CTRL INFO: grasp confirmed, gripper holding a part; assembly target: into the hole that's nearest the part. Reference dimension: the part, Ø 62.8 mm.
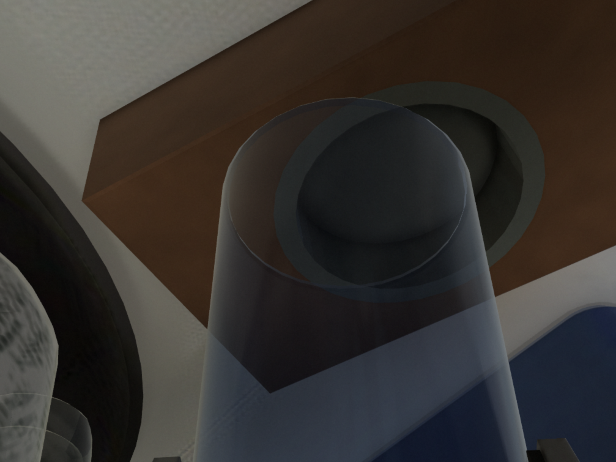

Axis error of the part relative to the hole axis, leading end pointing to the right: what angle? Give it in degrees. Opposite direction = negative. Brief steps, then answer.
Leading end at (346, 202)
50 mm back along its center line: (353, 359)
If it were straight, that would be at (386, 353)
The difference has a component of 33.8 px to the left
At about 4.98 px/mm, that's 33.8 / 4.98 = 6.8 mm
Its rear end leans asin(6.8 / 50) = 8° that way, so its leading end points to the right
Answer: +8

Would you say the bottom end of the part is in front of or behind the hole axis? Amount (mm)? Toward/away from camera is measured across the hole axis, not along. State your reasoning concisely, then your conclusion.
Leading end at (346, 202), hole at (410, 205)
Gap along the axis ≈ 9.3 mm
Pushed straight in, it lands at (340, 181)
Its miss has a component of 45.3 px toward the viewer
Scale that way ≈ 2.87 px/mm
Offset = 45.3 / 2.87 = 15.8 mm
Answer: in front, 15.8 mm

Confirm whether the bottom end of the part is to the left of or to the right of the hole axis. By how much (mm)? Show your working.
Leading end at (346, 202), hole at (410, 205)
Gap along the axis ≈ 9.3 mm
Pushed straight in, it lands at (340, 181)
Its miss has a component of 58.6 px to the left
Scale that way ≈ 3.69 px/mm
Offset = 58.6 / 3.69 = 15.9 mm
Answer: left, 15.9 mm
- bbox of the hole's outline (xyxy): [297, 104, 522, 288]
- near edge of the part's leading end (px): (308, 100)
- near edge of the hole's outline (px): (382, 111)
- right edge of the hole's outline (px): (522, 168)
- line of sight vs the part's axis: 39 degrees
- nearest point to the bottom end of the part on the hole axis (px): (418, 226)
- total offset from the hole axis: 22.4 mm
